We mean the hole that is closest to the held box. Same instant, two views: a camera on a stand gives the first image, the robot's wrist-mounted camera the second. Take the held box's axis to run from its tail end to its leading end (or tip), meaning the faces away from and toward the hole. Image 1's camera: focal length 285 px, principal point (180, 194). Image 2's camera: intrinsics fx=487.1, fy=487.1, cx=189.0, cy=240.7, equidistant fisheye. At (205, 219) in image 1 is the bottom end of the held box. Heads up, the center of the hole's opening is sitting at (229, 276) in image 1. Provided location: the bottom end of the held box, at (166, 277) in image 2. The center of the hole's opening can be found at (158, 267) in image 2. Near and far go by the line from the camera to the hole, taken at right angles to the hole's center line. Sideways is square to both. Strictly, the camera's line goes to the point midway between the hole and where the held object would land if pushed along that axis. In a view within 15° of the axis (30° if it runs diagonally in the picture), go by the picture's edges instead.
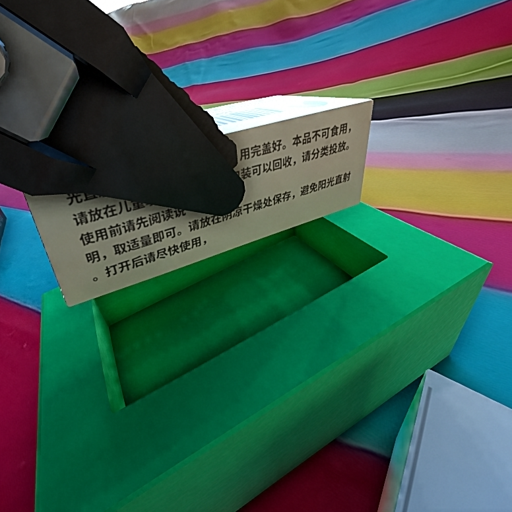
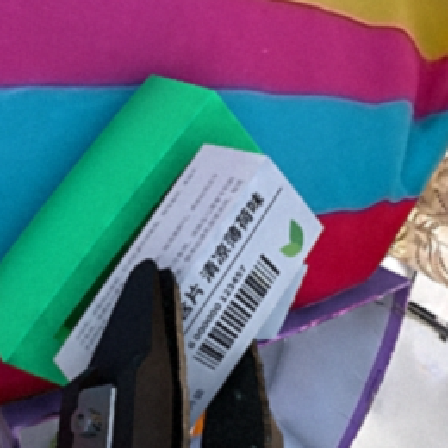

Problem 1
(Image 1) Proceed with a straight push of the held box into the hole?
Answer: Not yet. Swing the held box's tail end 4° to the left and 7° toward the viewer, pivoting on its leading end. Move the held box 3.6 mm to the right and 8.0 mm toward the viewer. Then guide it straight in.
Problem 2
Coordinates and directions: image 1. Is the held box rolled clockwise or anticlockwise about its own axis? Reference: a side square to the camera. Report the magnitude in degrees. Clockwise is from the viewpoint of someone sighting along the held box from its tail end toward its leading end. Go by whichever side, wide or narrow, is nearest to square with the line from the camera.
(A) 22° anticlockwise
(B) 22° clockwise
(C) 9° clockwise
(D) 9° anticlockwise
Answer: A
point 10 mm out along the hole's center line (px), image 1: (224, 249)
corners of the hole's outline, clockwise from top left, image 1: (89, 293), (294, 200), (390, 256), (110, 416)
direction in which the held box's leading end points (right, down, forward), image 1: [0.14, 0.91, 0.40]
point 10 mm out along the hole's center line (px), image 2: (175, 282)
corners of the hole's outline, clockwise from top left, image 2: (200, 147), (252, 205), (123, 370), (51, 338)
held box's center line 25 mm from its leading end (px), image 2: (219, 309)
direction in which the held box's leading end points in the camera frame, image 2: [-0.58, -0.27, 0.77]
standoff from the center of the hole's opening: 14.6 mm
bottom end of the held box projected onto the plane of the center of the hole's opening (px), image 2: (141, 256)
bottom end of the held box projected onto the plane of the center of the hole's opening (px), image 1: (213, 258)
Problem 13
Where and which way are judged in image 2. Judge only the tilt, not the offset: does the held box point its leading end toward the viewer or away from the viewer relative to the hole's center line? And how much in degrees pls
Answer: away, 5°
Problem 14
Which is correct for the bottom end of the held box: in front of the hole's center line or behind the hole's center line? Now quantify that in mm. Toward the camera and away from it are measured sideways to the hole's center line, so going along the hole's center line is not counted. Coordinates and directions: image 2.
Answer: in front, 8.7 mm
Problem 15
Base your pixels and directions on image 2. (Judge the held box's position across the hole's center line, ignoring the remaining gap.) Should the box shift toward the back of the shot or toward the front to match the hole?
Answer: Toward the back
